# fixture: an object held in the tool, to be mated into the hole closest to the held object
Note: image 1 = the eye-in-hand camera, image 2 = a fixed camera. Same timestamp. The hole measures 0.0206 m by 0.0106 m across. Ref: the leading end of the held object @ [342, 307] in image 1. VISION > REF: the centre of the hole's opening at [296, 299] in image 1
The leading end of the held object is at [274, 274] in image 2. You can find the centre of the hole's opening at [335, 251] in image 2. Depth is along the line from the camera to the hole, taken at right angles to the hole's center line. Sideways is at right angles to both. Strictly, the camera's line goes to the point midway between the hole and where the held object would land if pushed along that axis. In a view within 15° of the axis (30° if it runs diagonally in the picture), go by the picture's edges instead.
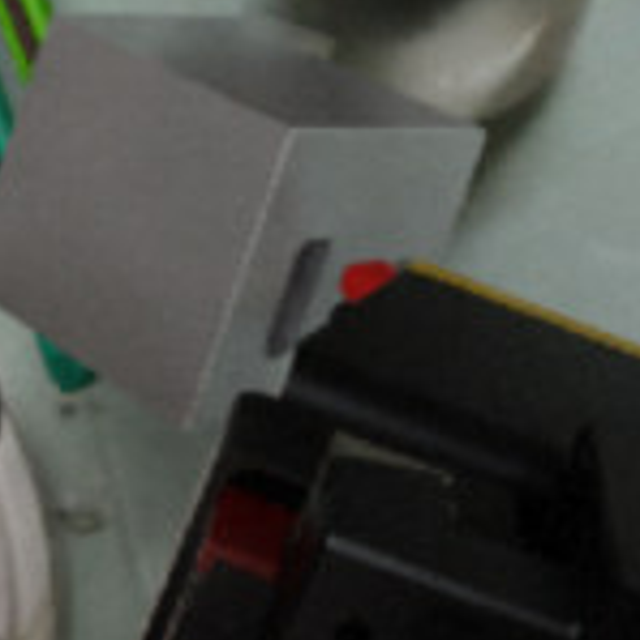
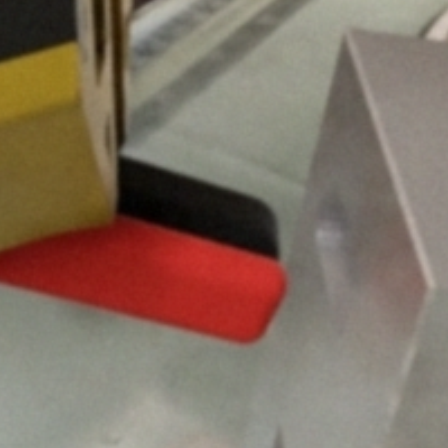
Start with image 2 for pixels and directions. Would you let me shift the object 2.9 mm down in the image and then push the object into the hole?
No. That move goes the wrong way. Tilt the object's rear end 15° down in the image and 2° away from the camera, pivoting on its leading end. Roll it 6° clockwise, as seen from its rear end. Move the object 2.9 mm up in the image. Then push it straight in.
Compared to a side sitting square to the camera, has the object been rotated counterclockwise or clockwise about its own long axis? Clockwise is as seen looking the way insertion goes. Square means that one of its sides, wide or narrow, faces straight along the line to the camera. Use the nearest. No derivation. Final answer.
Clockwise
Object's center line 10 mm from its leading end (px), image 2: [186, 249]
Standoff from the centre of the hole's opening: 6.7 mm
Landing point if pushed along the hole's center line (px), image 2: [333, 276]
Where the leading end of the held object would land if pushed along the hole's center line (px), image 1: [308, 288]
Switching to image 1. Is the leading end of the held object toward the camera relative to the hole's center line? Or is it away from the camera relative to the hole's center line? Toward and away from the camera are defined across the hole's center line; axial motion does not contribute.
Away
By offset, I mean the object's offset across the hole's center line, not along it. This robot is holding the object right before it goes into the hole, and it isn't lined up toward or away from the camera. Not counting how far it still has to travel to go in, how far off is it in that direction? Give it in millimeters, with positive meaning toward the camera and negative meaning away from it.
-1.9 mm
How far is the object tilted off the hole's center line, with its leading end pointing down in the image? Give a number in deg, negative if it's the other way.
-11
